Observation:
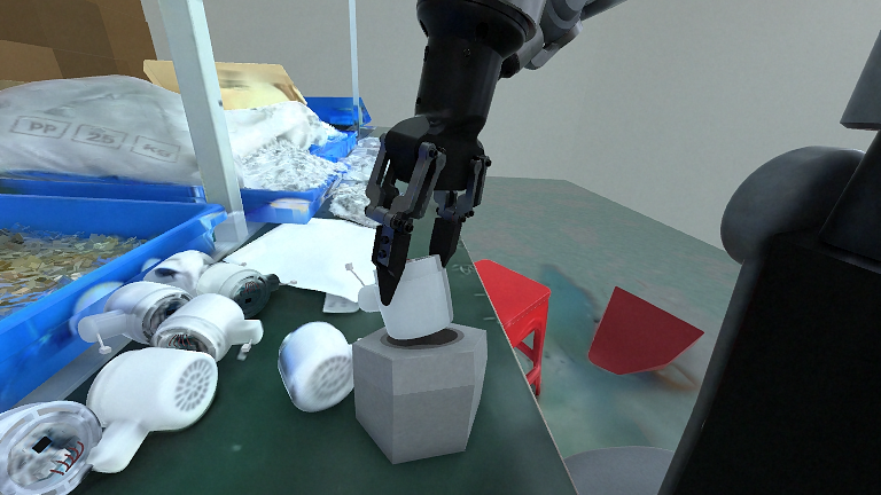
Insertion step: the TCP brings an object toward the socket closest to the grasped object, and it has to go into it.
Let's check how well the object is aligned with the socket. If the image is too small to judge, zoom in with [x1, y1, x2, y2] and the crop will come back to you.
[340, 240, 480, 380]
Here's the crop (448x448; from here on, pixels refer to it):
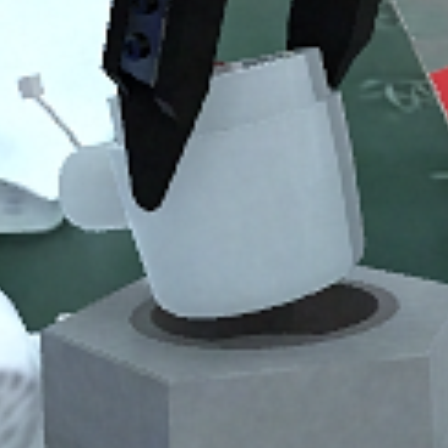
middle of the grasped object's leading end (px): [264, 282]
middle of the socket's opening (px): [265, 307]
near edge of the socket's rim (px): [266, 341]
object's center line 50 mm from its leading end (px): [218, 92]
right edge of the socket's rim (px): [378, 301]
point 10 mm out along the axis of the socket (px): [263, 268]
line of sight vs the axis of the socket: 75 deg
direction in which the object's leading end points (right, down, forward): [0.23, 0.97, 0.03]
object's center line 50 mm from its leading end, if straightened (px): [257, 87]
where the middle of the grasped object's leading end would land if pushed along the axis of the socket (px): [265, 307]
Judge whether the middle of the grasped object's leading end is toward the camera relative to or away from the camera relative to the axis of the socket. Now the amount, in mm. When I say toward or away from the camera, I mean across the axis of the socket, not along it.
Hard to tell from this view: somewhere between 2.0 mm toward and 13.0 mm away. A closer look or another angle would help.
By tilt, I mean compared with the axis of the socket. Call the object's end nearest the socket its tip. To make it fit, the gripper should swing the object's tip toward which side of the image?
Left
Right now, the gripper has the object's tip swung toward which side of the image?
Right
